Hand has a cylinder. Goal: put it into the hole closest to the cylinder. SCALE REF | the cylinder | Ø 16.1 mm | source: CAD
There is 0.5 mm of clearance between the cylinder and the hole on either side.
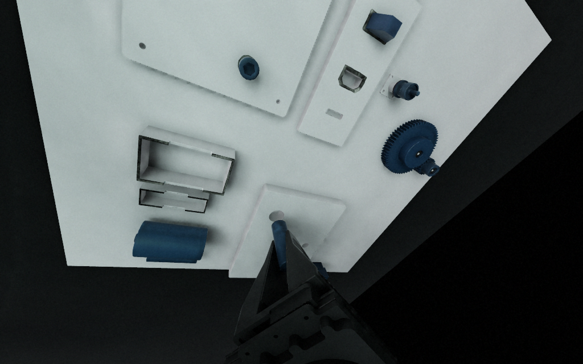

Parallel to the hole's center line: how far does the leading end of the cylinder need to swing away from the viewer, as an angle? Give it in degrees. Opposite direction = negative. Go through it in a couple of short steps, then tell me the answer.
If it were straight, the cylinder would be seen about 48° from end-on
It's seen about 46° from end-on
Its back end leans 48 - 46 = 2° toward the viewer, so its leading end points away from the viewer
Answer: -2

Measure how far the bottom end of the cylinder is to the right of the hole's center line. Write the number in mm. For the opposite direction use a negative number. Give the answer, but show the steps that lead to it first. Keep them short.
Leading end at (278, 225), hole at (276, 216)
Gap along the axis ≈ 15.1 mm
Pushed straight in, it lands at (276, 215)
Its miss has a component of 0.1 px to the left
Scale that way ≈ 0.9 px/mm
Offset = 0.1 / 0.9 = 0.1 mm
Answer: -0.1

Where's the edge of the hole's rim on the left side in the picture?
(269, 218)

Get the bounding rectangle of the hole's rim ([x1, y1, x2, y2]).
[269, 210, 284, 221]

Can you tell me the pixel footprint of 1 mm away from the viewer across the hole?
0.6

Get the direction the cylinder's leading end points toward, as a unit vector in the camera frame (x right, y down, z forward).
[-0.23, -0.53, 0.82]
